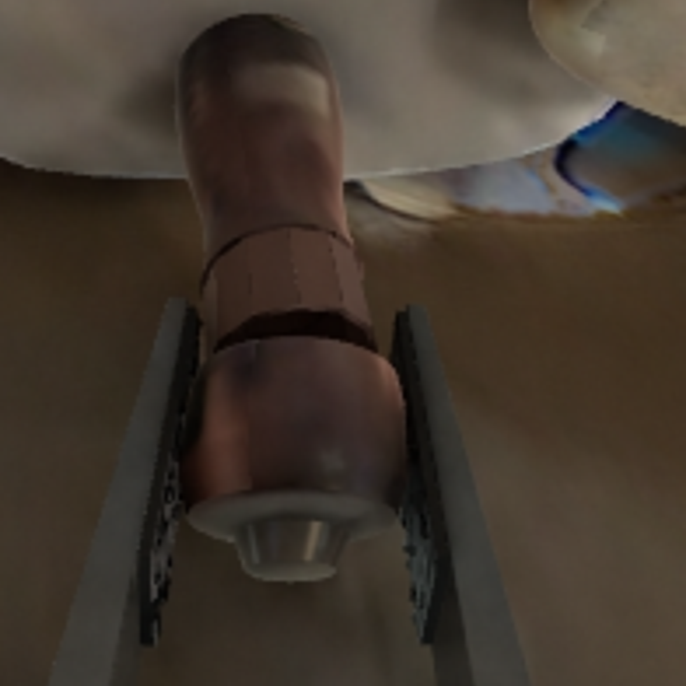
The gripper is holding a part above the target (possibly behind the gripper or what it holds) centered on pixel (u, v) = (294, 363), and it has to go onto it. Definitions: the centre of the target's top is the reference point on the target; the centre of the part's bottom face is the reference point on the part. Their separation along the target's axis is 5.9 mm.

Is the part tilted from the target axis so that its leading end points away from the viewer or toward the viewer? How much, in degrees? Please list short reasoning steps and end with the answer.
If it were straight, the part would be seen about 55° from end-on
It's seen about 68° from end-on
Its rear end leans 68 - 55 = 13° away from the viewer, so its leading end points toward the viewer
So: 13° toward
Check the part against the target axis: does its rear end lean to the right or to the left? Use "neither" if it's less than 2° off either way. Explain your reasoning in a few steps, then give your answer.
Leading end at (296, 382)
30 mm back along its center line: (290, 567)
If it were straight, that would be at (320, 549)
The difference has a component of 32.2 px to the left
At about 6.31 px/mm, that's 32.2 / 6.31 = 5.1 mm
Its rear end leans asin(5.1 / 30) = 10° that way, so its leading end points to the right
So: Left
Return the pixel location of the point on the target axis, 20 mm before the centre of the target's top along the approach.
(308, 460)
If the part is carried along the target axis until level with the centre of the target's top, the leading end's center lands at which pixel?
(293, 356)
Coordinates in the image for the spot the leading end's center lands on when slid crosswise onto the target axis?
(298, 389)
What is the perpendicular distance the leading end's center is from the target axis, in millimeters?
2.3
